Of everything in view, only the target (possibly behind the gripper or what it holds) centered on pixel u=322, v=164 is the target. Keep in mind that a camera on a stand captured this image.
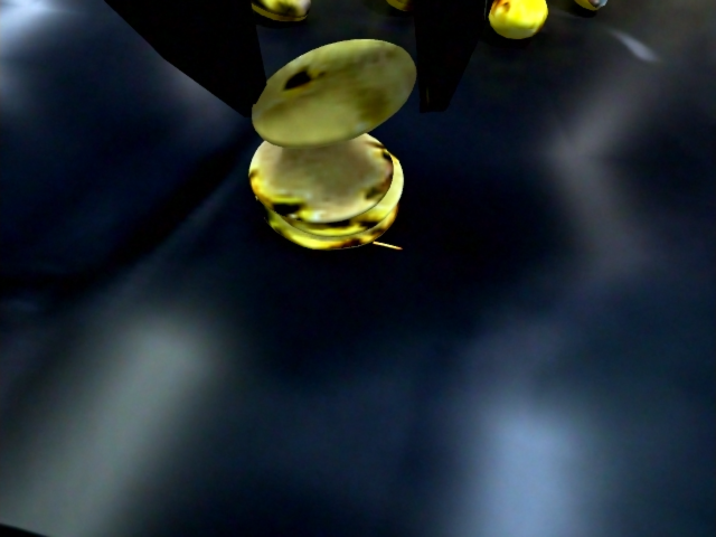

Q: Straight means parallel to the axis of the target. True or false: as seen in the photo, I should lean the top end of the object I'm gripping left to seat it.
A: False
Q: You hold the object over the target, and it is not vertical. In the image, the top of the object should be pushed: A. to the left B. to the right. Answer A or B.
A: B
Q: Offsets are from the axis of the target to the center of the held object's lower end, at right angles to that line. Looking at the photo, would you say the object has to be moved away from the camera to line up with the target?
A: No
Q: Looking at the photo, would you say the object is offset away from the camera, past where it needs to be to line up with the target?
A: Yes
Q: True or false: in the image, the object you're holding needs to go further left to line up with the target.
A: True
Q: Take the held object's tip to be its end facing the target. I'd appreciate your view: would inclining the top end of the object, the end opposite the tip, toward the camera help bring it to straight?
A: Yes
